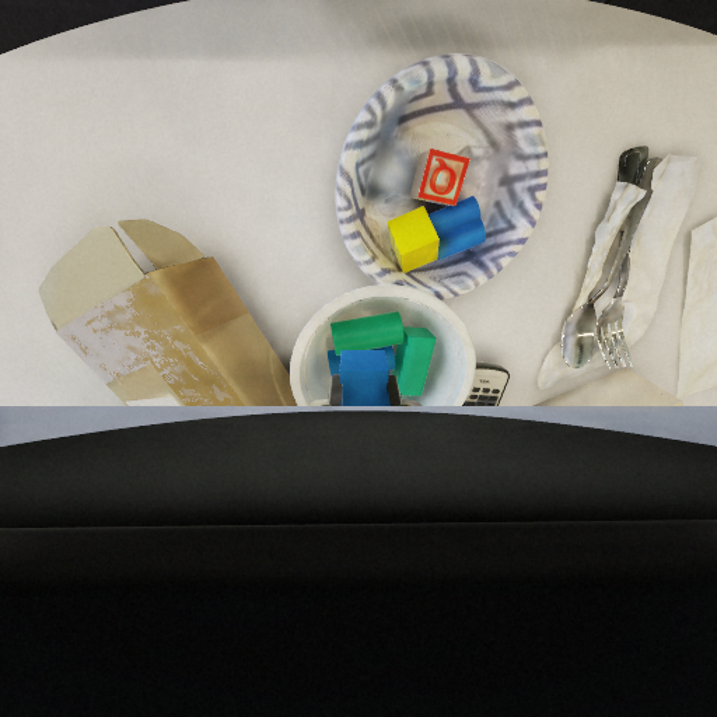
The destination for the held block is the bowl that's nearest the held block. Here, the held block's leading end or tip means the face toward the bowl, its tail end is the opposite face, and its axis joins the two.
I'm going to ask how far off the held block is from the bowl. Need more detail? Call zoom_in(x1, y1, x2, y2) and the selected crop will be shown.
zoom_in(170, 130, 600, 560)
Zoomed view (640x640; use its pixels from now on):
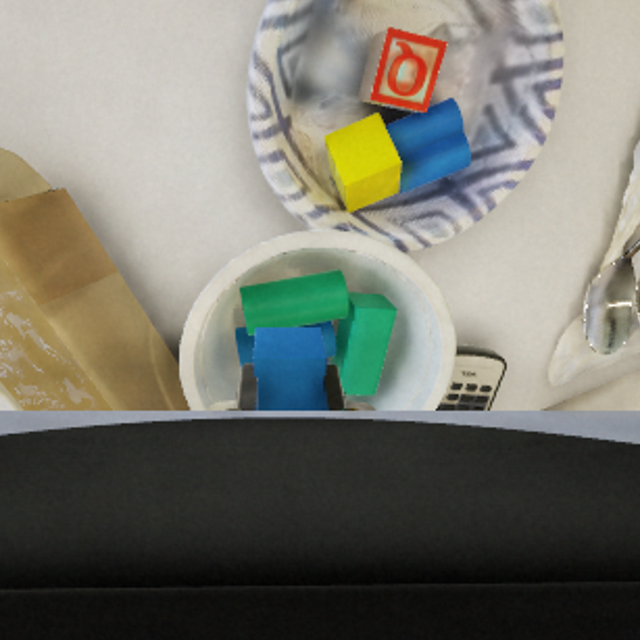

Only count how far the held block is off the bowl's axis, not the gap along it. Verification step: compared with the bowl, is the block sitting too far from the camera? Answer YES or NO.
NO

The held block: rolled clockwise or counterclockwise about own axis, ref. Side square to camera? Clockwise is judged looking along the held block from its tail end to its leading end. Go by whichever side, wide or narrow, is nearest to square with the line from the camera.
Clockwise

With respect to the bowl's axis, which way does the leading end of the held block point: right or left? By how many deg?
Right, 1.1°

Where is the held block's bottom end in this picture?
[287, 381]

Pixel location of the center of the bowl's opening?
[317, 368]

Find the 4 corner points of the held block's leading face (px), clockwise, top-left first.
[255, 326], [320, 326], [315, 429], [257, 430]

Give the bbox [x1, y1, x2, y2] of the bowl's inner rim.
[195, 248, 440, 462]

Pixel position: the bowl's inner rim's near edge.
[300, 248]

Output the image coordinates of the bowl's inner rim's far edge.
[330, 461]

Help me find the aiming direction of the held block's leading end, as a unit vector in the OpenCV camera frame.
[-0.02, -0.46, 0.89]

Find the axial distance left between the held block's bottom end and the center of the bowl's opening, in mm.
30 mm

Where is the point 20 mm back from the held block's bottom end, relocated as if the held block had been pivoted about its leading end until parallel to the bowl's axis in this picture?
[289, 405]

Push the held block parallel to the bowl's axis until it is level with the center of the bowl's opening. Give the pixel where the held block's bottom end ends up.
[284, 352]
